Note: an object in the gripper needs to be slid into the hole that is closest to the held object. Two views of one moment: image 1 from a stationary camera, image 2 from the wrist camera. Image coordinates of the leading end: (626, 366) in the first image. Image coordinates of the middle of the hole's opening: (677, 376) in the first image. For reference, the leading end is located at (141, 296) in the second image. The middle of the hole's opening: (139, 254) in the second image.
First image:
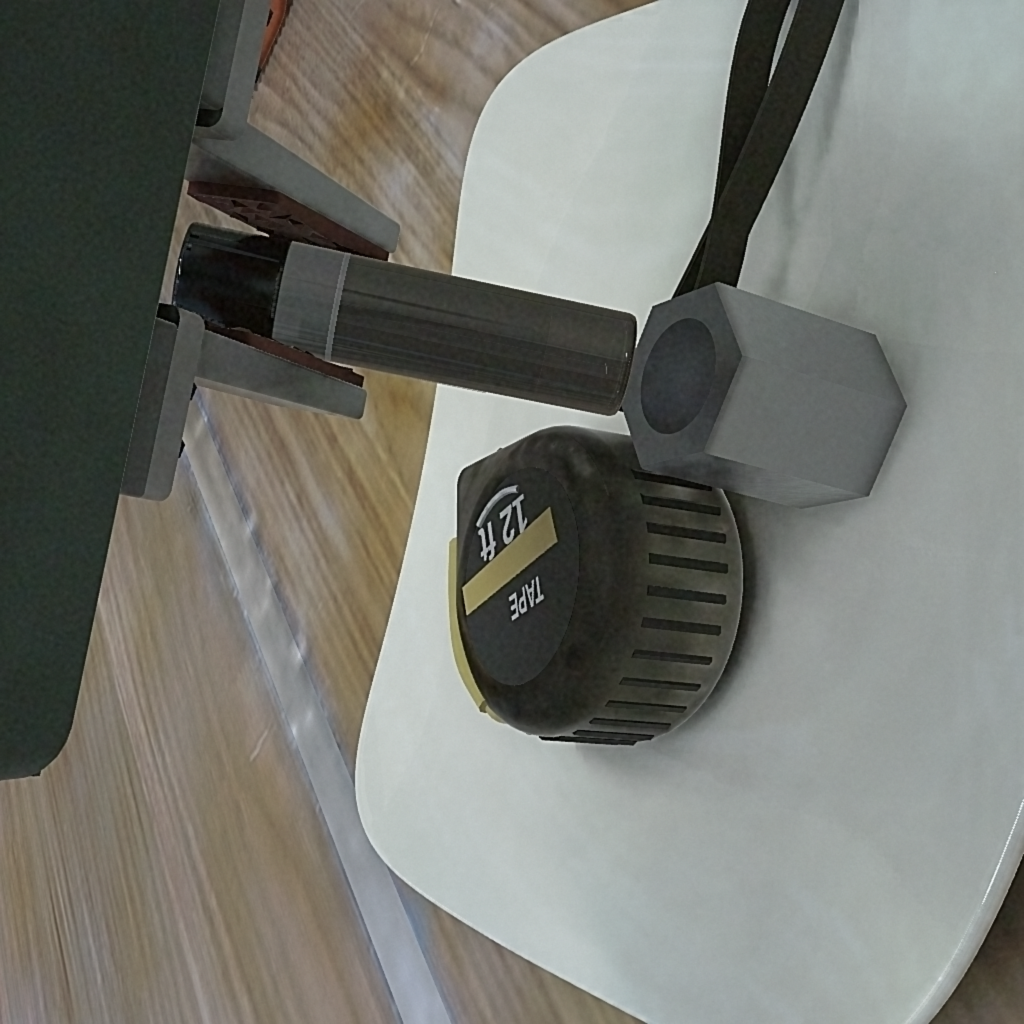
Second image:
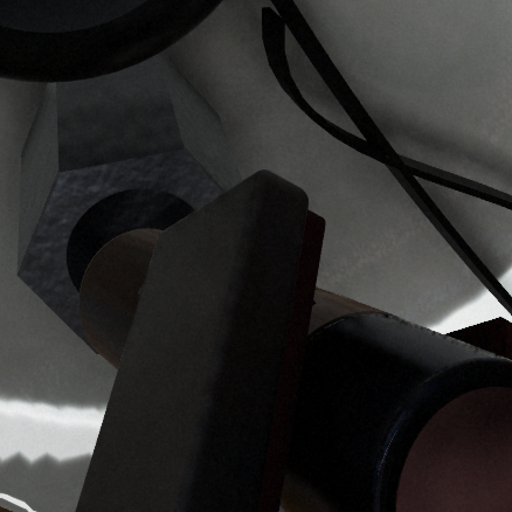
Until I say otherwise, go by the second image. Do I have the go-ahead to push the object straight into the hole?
No. Tilt the object's tail end 16 degrees left and 21 degrees farther from the camera, pivoting on its leading end. Then slide it straight in.
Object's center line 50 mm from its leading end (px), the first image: (340, 307)
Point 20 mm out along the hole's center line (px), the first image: (585, 349)
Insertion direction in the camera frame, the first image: [0.83, 0.19, 0.52]
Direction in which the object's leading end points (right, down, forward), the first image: [0.98, 0.19, 0.08]
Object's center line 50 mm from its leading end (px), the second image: (311, 397)
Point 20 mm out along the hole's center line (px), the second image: (152, 342)
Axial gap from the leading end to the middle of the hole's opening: 11.0 mm
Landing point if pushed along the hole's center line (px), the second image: (134, 251)
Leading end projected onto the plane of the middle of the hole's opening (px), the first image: (676, 380)
